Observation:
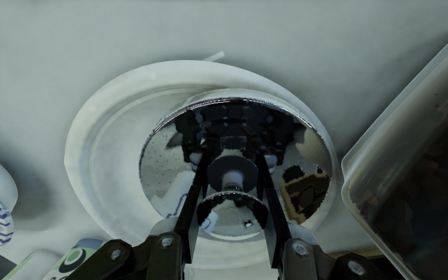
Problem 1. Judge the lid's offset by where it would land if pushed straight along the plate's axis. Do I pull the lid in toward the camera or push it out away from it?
Push it out away from the camera, 37.3 mm.

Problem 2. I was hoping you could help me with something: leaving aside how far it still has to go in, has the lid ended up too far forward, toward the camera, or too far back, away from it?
forward

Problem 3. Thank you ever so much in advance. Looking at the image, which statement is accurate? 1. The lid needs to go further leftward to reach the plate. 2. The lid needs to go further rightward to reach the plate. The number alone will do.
1

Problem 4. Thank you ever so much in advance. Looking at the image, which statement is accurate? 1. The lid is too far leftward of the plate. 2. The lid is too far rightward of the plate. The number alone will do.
2
